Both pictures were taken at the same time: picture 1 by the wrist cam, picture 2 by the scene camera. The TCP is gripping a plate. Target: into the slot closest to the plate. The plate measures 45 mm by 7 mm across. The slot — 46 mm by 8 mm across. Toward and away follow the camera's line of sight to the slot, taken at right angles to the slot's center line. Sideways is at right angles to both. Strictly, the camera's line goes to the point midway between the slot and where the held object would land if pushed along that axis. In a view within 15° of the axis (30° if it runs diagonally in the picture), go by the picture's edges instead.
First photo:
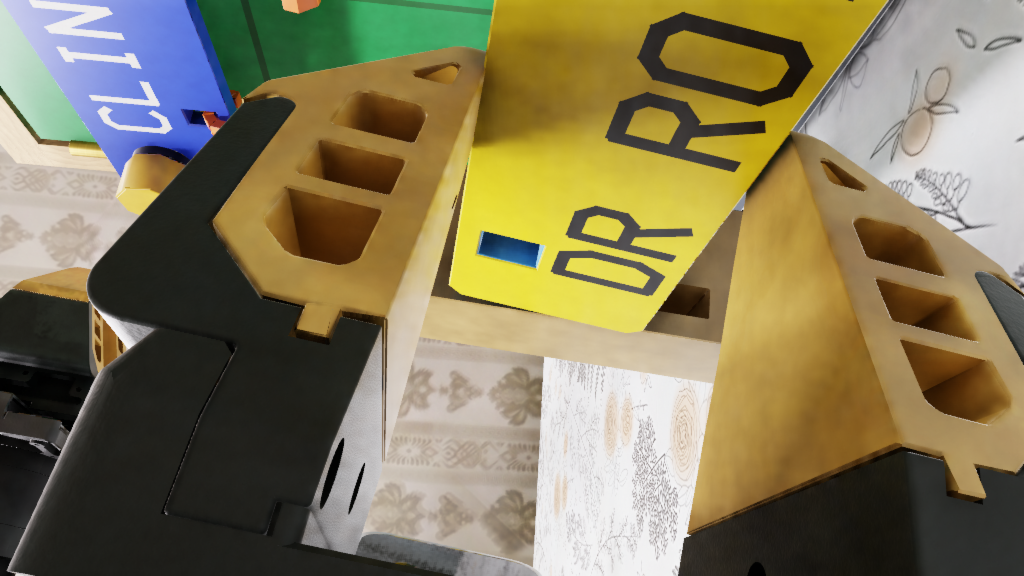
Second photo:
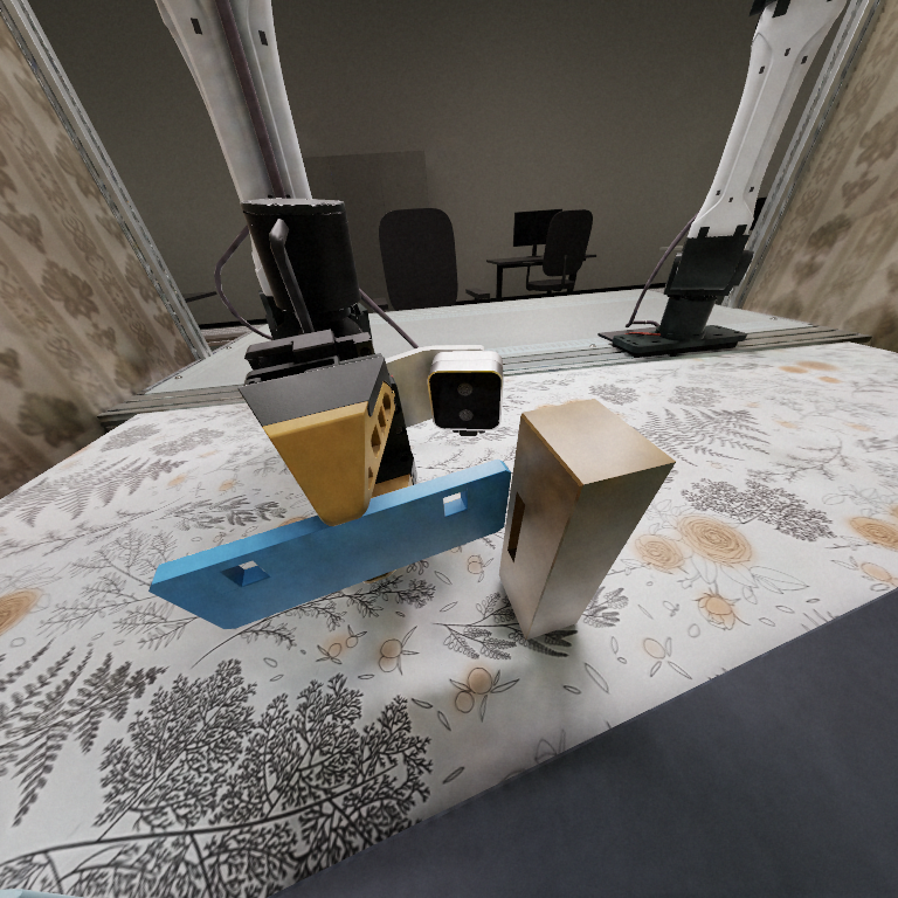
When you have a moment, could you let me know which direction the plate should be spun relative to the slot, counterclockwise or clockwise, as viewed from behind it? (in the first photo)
Counterclockwise
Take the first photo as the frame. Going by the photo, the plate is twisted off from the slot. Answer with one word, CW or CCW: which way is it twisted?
CW
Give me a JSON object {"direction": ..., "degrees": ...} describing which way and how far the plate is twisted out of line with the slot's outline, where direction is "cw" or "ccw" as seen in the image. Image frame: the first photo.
{"direction": "cw", "degrees": 3.5}
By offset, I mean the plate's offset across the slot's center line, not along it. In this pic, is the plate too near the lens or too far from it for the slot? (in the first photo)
Too near
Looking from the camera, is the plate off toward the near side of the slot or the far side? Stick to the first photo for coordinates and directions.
Near side
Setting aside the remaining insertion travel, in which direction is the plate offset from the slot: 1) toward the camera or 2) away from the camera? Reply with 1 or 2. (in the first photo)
1
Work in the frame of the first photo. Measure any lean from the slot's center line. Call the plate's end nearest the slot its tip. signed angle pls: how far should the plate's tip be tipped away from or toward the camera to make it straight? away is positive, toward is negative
+5.0°
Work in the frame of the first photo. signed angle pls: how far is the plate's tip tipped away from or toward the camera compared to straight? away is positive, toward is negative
-5.0°
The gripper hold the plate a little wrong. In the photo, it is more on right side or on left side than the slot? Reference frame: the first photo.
Left side
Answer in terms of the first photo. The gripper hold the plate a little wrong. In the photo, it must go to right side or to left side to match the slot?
Right side
